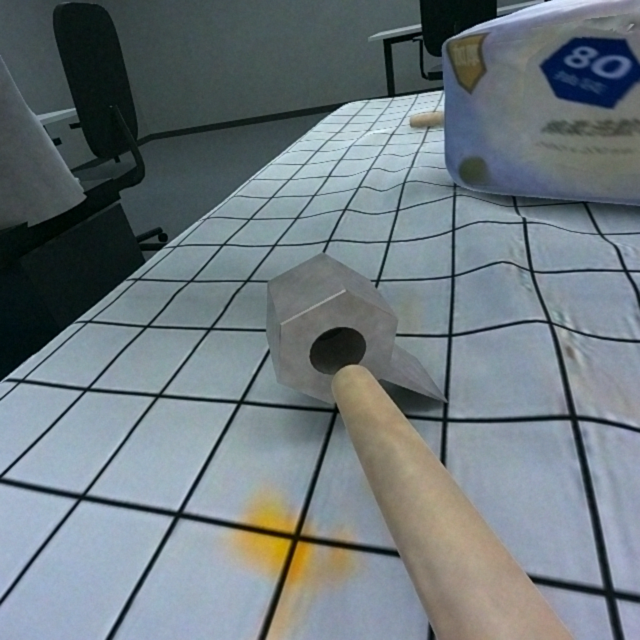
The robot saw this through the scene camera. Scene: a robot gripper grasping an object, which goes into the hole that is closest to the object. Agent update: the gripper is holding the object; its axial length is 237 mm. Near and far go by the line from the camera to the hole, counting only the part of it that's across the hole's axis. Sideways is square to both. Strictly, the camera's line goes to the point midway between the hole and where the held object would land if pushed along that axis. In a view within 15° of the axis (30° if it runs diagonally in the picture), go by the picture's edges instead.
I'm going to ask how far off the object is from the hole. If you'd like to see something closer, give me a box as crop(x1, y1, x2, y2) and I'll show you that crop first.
crop(190, 280, 440, 530)
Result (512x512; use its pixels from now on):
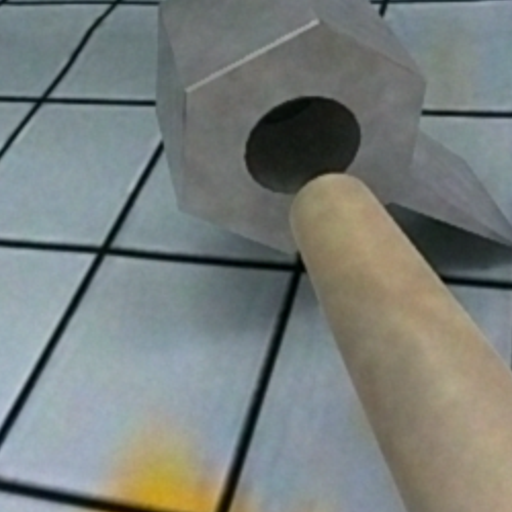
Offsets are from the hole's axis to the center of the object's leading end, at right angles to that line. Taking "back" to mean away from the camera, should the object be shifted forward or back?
forward
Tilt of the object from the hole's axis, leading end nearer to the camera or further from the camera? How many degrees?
13° further
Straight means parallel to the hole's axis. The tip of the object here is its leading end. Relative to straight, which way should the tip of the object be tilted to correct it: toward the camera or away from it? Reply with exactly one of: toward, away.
toward
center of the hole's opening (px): (303, 147)
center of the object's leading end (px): (330, 210)
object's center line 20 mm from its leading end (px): (371, 284)
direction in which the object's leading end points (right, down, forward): [-0.17, -0.29, 0.94]
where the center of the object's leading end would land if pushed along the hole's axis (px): (306, 157)
